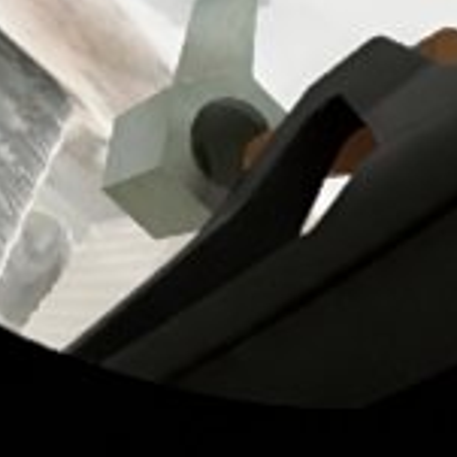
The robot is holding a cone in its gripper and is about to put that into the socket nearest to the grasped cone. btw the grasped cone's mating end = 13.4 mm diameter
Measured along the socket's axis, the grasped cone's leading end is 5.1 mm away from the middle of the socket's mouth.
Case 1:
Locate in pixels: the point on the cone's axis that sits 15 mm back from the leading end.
[329, 140]

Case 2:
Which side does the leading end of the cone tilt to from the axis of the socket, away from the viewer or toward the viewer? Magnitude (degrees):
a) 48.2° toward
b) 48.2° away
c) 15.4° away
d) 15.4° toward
d

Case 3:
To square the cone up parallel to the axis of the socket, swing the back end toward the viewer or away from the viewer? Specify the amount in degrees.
Toward, 15.4°

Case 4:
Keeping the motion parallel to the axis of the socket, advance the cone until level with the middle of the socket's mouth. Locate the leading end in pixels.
[242, 170]

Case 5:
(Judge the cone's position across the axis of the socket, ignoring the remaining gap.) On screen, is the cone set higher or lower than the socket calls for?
lower

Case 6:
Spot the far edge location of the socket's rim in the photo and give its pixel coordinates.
[271, 129]

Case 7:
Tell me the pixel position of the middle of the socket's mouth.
[233, 143]

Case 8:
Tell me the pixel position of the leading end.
[257, 165]

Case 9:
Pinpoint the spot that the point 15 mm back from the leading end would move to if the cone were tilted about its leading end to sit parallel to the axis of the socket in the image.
[309, 147]
